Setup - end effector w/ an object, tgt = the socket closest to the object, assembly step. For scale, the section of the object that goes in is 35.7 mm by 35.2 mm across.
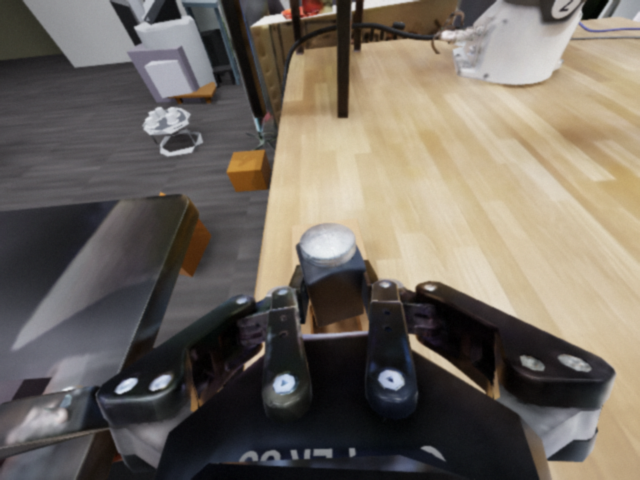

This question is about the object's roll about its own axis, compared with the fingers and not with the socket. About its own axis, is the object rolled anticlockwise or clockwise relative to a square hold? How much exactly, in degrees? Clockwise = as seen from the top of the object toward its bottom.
15 degrees anticlockwise
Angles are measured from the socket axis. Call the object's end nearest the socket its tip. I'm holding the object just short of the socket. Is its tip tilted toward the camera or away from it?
Toward the camera.
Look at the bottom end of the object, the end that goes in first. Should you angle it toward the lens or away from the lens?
away
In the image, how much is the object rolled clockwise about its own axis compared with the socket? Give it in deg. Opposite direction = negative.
-11
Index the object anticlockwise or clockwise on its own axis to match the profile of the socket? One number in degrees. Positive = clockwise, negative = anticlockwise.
+11
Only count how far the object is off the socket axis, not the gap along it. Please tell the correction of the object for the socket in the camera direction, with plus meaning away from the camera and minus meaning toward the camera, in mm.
-17.9 mm
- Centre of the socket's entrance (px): (335, 326)
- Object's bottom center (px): (334, 300)
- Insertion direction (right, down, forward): [0.08, 0.59, 0.80]
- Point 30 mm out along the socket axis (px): (334, 311)
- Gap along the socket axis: 3.5 mm
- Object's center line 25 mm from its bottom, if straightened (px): (333, 286)
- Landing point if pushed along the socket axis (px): (334, 302)
